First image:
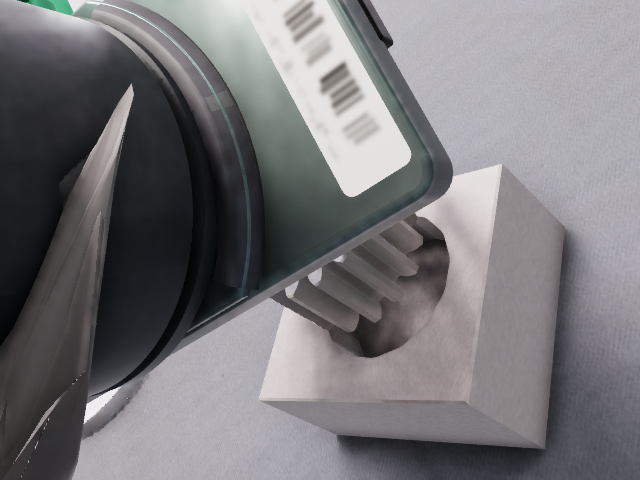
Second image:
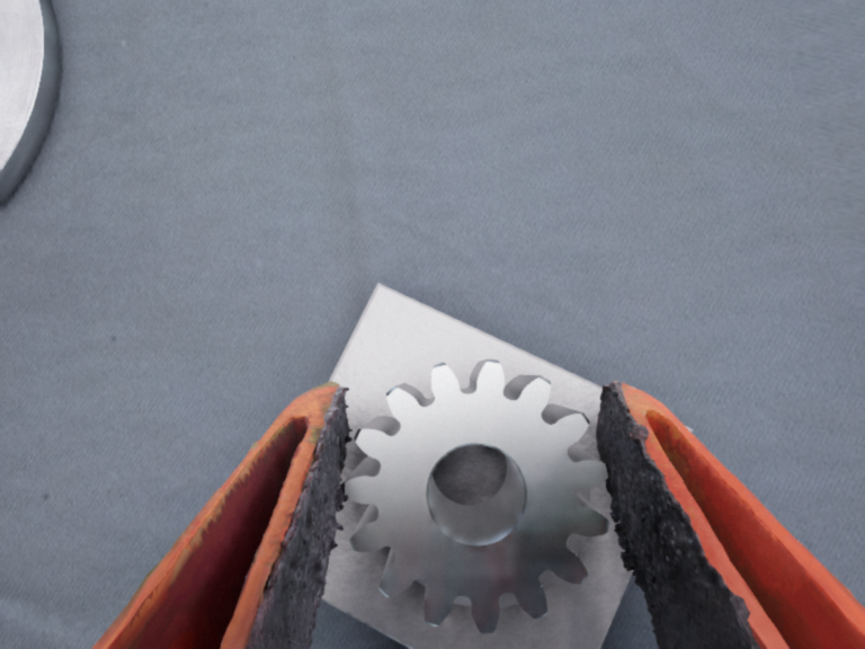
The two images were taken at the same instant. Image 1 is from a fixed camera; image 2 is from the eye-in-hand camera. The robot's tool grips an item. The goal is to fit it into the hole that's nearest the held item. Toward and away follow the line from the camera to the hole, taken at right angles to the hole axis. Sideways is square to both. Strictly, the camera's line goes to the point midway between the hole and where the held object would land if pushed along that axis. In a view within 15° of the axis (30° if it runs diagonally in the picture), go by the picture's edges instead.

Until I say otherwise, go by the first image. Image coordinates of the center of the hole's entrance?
x=383, y=283
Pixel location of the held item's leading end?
x=359, y=262
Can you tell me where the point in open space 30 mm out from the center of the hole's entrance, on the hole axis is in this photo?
x=309, y=233
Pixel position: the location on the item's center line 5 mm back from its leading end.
x=348, y=255
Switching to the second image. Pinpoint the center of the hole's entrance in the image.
x=484, y=497
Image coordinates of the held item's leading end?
x=469, y=466
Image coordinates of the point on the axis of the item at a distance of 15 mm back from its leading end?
x=473, y=481
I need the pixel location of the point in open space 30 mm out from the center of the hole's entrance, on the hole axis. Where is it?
x=487, y=527
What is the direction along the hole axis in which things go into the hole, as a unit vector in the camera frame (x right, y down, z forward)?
[0.07, 0.15, 0.99]
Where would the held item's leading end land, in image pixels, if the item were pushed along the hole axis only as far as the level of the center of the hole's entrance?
x=469, y=464
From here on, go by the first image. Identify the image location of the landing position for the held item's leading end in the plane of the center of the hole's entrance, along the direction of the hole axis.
x=371, y=270
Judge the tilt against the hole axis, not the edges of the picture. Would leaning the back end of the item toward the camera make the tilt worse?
Yes
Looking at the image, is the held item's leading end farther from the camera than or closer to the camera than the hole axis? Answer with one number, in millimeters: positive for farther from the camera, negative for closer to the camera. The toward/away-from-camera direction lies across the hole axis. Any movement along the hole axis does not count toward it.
7.4
